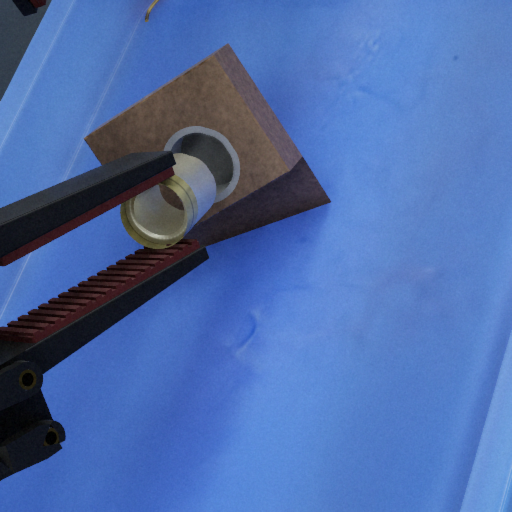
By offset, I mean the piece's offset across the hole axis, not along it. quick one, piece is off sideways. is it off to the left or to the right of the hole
to the right

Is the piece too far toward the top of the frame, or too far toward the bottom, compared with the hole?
Too far toward the top

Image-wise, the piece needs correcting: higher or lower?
Lower
